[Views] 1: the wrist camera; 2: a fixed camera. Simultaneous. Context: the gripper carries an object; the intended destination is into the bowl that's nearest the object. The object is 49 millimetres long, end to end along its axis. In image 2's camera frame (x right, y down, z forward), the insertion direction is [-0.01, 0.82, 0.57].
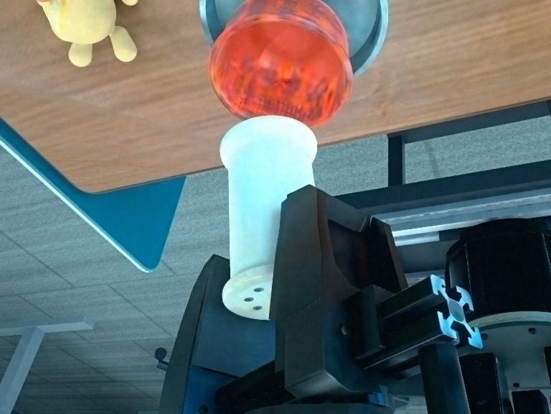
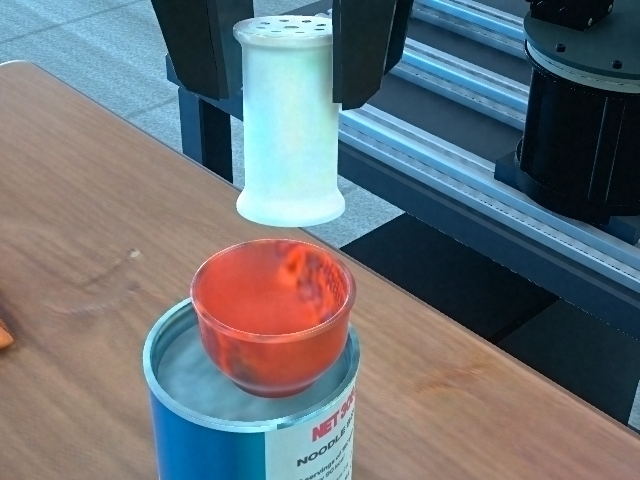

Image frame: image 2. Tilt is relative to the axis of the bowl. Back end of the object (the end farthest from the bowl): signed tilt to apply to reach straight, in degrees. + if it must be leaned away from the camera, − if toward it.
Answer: -12°
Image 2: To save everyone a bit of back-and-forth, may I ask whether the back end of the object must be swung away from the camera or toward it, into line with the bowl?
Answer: Toward
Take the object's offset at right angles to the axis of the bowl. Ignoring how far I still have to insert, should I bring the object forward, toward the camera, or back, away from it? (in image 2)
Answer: I should bring it forward.
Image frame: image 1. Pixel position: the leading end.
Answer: (268, 148)
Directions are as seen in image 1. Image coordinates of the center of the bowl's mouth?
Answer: (279, 81)
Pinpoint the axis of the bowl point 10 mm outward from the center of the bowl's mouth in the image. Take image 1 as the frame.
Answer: (275, 101)
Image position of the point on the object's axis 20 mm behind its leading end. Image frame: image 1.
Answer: (272, 203)
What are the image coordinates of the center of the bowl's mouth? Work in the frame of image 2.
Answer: (273, 285)
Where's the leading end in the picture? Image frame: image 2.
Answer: (291, 207)
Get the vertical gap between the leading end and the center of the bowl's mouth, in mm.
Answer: 25.2
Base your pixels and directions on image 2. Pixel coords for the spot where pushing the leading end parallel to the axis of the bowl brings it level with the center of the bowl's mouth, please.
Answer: (291, 281)
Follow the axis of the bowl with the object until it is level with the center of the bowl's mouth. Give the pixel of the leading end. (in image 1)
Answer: (279, 94)
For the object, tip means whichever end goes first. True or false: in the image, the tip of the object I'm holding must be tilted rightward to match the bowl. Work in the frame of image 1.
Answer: True
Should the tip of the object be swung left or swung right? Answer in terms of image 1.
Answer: It should be swung right.
